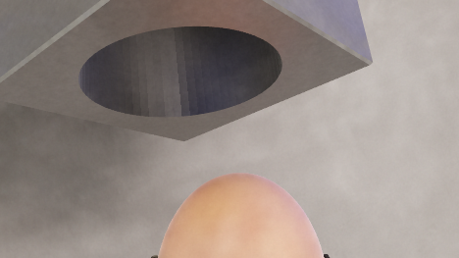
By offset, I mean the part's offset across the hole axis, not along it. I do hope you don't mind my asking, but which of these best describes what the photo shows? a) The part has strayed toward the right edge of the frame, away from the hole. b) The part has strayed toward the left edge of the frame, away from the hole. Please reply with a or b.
a
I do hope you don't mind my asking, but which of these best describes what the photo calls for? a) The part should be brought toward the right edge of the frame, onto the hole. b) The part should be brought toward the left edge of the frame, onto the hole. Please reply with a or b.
b
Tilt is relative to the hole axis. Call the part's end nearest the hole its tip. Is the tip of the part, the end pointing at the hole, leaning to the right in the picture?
Yes
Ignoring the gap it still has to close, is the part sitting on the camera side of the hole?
No
